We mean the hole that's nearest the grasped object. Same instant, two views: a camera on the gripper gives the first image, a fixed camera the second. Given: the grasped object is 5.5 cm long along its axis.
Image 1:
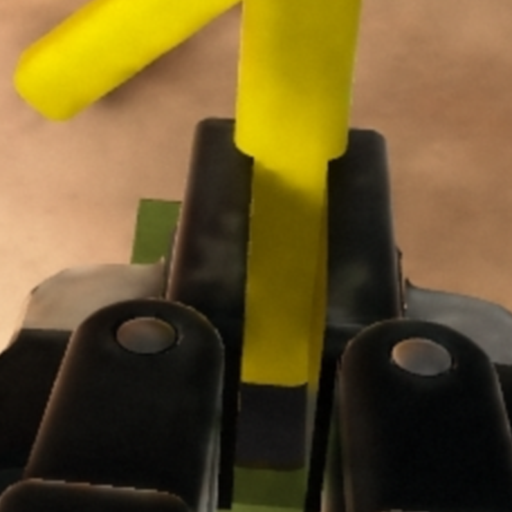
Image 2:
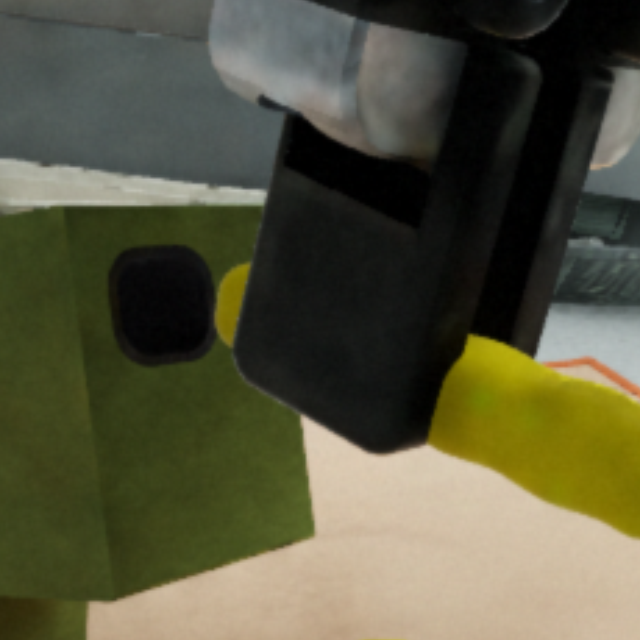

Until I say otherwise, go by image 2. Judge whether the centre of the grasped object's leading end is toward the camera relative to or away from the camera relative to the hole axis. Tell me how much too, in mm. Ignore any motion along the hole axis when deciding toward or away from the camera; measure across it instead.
0 mm
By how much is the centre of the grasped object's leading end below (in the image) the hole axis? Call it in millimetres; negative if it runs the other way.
0
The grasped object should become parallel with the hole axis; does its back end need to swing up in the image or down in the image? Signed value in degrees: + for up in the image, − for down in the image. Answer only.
22.8
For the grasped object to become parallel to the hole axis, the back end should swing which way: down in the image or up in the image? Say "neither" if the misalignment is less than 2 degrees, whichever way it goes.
up
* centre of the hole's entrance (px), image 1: (265, 417)
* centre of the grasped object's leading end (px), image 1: (270, 369)
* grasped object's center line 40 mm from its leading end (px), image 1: (297, 62)
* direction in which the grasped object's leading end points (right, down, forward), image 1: [-0.06, 0.86, 0.51]
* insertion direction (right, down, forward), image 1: [-0.03, 0.59, 0.80]
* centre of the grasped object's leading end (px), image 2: (244, 295)
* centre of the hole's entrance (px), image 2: (165, 305)
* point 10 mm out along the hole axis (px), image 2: (227, 297)
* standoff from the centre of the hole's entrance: 13 mm
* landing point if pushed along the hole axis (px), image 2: (164, 306)
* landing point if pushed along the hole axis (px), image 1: (266, 417)
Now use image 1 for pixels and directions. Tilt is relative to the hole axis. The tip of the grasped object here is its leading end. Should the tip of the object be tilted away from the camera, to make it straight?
Yes
